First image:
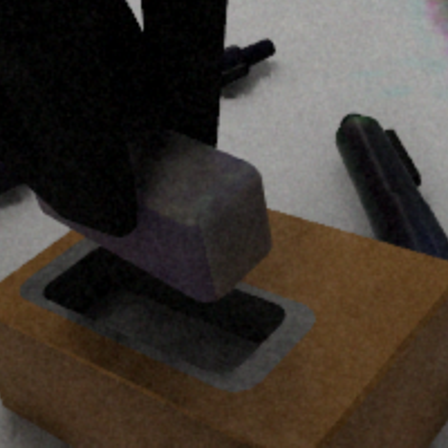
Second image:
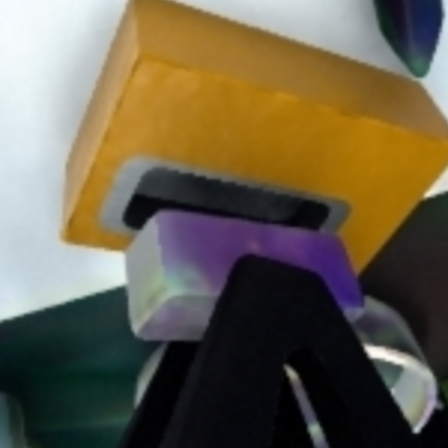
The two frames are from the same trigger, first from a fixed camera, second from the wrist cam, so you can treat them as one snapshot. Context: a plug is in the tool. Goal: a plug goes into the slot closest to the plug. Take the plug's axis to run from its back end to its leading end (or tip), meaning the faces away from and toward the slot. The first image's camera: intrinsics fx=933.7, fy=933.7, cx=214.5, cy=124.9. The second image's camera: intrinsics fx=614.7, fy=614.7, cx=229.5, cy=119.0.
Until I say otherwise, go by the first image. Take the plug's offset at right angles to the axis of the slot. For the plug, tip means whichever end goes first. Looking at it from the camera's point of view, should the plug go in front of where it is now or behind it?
front
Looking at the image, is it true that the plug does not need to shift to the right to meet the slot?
Yes
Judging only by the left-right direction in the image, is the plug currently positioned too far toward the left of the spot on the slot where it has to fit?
No
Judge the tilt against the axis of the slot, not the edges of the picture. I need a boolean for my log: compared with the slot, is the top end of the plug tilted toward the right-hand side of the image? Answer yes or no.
no
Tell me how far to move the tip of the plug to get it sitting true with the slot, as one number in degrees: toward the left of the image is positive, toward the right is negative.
2°
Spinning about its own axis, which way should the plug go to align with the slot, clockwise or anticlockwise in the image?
It should go anticlockwise.
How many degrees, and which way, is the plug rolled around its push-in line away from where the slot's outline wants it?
4° clockwise.
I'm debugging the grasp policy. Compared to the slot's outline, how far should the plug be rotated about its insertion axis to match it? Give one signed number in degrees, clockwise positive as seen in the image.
-4°
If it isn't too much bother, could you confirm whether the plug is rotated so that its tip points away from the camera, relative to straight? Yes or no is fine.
Yes
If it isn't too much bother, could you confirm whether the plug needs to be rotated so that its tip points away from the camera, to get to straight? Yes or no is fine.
No
